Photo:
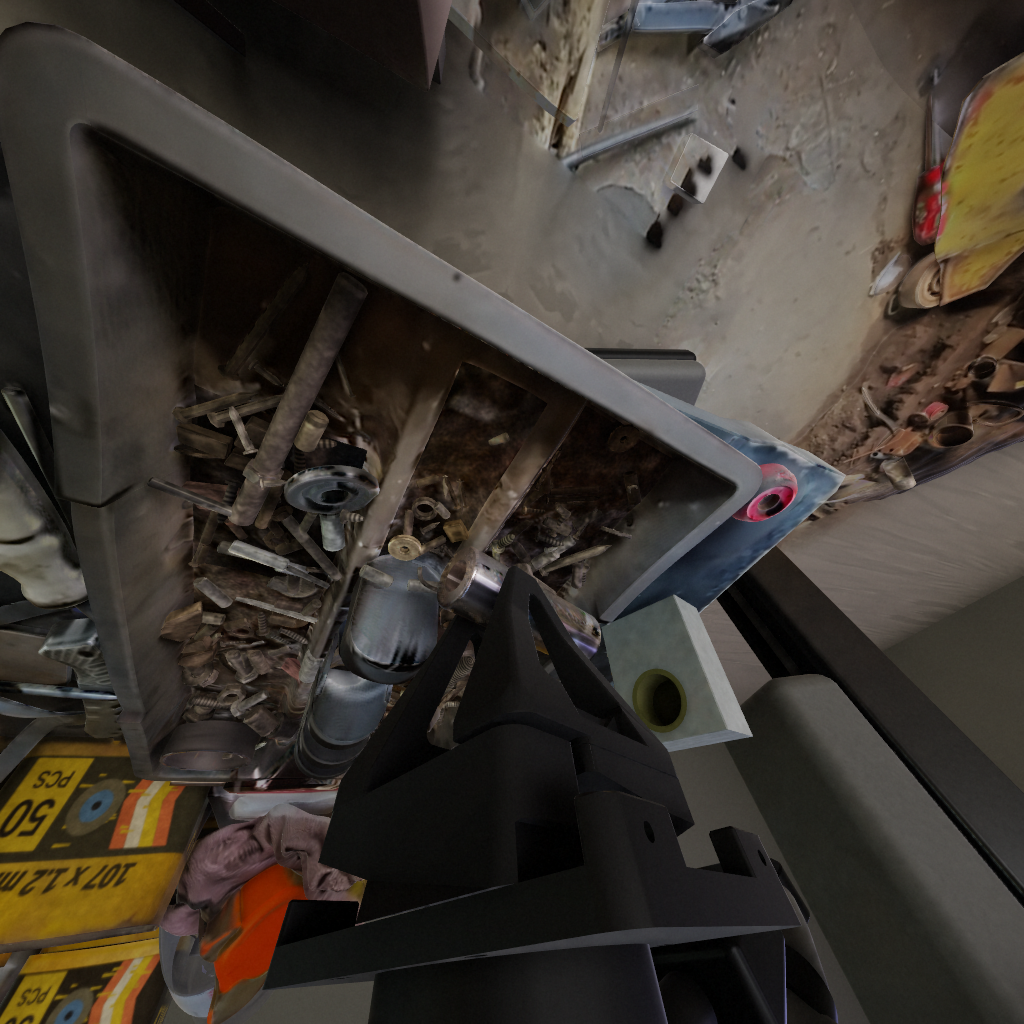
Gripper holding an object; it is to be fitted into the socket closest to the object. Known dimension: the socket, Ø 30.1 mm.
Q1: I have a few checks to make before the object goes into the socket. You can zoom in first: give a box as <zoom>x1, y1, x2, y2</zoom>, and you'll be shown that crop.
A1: <zoom>380, 440, 740, 800</zoom>
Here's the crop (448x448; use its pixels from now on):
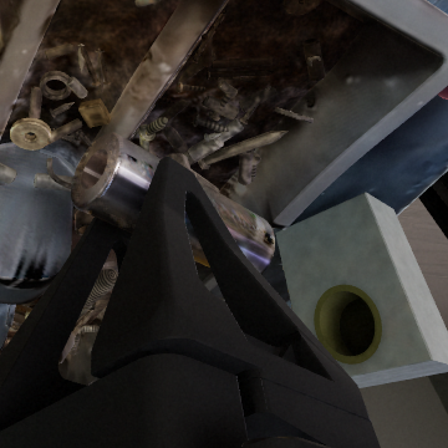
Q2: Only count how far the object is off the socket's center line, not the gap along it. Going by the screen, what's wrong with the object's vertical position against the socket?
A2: It's high
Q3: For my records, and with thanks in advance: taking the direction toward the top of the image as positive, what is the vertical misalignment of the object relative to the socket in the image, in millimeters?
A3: +17.0 mm
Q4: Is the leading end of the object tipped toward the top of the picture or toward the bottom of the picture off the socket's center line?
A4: down
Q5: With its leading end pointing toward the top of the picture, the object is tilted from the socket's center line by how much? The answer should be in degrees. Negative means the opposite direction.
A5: -3
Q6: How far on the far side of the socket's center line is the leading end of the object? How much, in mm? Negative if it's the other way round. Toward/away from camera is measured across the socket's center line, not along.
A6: -1.9
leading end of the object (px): (249, 247)
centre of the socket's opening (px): (345, 322)
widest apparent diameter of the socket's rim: 66 px
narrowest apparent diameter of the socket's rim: 54 px
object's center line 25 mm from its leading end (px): (209, 228)
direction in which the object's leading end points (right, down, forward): [0.73, 0.49, 0.48]
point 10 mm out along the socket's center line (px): (335, 319)
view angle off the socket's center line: 30 degrees
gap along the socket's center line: 84.4 mm
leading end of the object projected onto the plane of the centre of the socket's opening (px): (355, 288)
